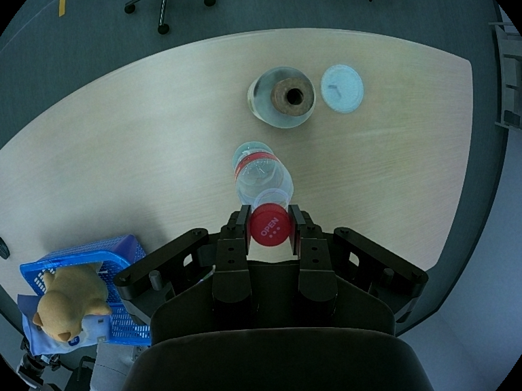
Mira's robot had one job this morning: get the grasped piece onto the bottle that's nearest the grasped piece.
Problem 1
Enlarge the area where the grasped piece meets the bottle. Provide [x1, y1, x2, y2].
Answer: [220, 140, 330, 250]
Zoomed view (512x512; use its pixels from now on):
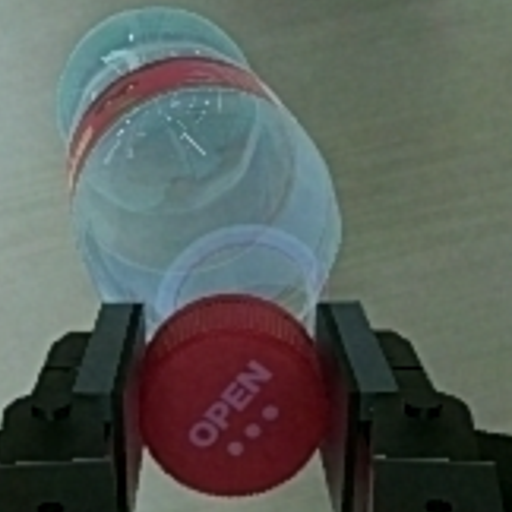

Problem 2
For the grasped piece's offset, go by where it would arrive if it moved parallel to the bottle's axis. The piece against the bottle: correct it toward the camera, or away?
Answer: away

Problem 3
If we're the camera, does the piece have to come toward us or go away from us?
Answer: away from us

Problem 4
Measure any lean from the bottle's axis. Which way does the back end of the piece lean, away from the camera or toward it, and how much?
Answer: Toward the camera, 11.6 degrees.

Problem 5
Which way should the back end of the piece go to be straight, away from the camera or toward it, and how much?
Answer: Away from the camera, 11.6 degrees.

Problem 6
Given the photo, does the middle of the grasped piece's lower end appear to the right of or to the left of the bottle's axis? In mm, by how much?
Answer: left, 6.4 mm

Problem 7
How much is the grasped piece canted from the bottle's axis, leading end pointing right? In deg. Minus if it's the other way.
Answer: 6.6

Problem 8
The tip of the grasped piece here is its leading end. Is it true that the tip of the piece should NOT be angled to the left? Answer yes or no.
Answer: no

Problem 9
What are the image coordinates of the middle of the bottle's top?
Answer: (243, 308)

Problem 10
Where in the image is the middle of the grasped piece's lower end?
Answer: (231, 378)

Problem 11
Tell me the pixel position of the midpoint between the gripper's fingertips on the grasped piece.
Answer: (231, 374)

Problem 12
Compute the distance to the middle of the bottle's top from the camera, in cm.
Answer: 17.7 cm

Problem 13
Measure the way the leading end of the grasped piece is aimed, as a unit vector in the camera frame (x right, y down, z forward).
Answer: [0.02, -0.29, 0.96]

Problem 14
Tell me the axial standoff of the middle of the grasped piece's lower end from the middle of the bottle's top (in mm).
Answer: 22.7 mm

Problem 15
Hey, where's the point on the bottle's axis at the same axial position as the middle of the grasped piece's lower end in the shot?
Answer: (272, 374)

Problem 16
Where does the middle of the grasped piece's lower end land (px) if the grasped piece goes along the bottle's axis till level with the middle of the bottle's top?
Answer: (207, 311)

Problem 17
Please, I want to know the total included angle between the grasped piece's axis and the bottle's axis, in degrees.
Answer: 13.3°

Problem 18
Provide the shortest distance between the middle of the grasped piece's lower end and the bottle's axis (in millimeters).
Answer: 6.8 mm
